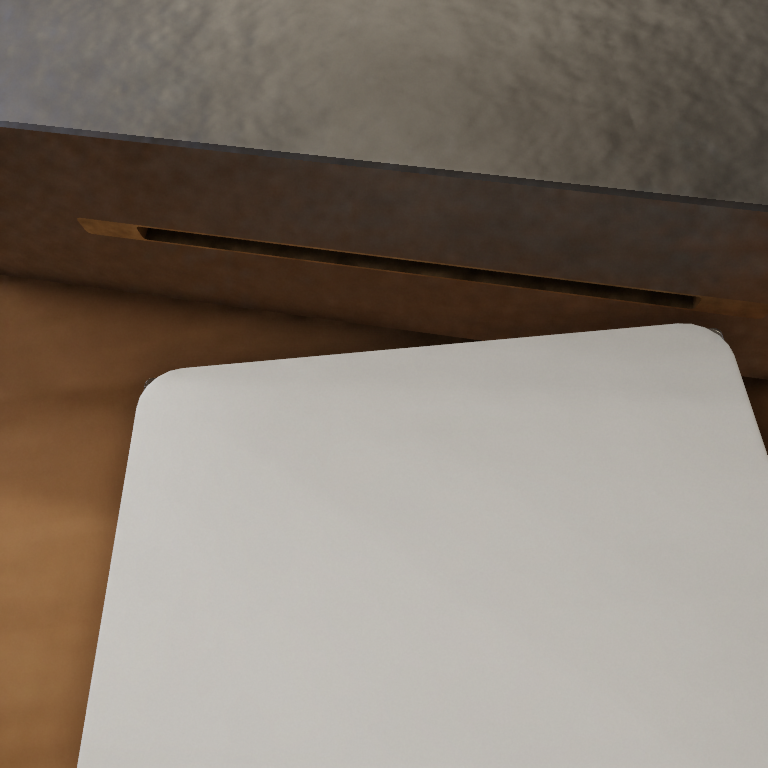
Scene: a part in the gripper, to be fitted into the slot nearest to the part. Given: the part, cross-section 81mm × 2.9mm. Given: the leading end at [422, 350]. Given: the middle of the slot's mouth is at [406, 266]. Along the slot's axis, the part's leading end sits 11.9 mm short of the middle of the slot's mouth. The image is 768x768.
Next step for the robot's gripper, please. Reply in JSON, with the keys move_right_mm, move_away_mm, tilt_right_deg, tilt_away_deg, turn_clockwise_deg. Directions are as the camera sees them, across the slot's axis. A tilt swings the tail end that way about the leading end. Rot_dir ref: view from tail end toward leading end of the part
{"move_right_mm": -4.4, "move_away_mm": -1.5, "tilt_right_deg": -11, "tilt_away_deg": 11, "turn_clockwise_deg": 4}
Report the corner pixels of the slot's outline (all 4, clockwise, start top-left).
[135, 226], [703, 297], [694, 309], [143, 239]
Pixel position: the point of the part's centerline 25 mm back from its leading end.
[434, 521]
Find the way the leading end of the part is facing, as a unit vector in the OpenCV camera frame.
[-0.03, -0.86, 0.50]
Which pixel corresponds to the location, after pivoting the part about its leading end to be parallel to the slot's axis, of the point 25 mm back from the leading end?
[392, 527]
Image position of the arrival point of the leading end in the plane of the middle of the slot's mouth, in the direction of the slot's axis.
[435, 276]
